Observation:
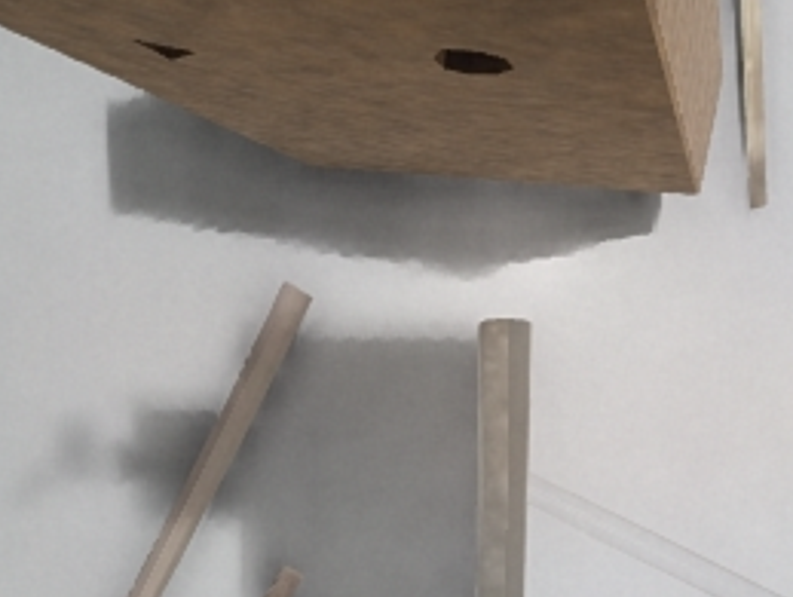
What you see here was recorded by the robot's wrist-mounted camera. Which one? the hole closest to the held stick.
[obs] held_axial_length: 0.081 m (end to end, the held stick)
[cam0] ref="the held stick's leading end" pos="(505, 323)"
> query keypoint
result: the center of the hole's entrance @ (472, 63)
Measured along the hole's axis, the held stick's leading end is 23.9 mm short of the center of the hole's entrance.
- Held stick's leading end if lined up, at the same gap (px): (446, 316)
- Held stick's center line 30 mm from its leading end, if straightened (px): (475, 557)
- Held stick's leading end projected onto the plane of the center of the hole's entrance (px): (533, 97)
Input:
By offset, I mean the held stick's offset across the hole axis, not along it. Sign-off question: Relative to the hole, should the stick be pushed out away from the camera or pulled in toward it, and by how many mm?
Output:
In toward the camera, 10 mm
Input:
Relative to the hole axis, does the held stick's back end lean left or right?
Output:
Right
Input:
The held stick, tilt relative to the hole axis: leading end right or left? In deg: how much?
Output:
Left, 6°
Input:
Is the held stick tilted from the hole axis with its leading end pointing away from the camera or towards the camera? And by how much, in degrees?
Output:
Away, 11°
